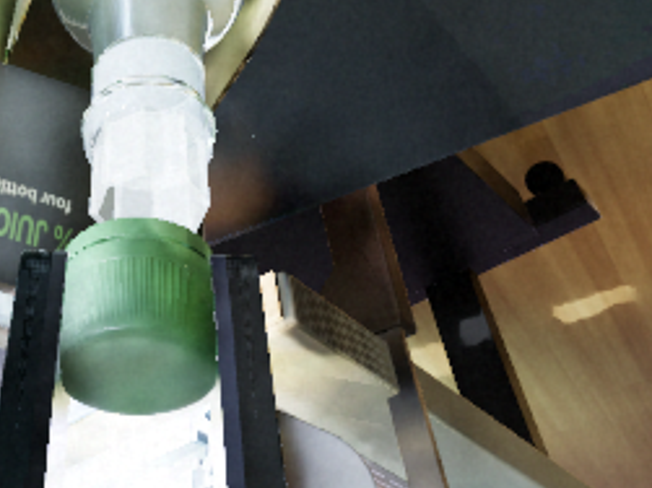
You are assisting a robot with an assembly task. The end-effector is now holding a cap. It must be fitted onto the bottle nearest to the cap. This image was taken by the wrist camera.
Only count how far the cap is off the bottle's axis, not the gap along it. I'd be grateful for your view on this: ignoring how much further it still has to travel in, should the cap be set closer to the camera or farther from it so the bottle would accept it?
closer

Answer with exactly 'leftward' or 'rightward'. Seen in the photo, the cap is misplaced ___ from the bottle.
leftward
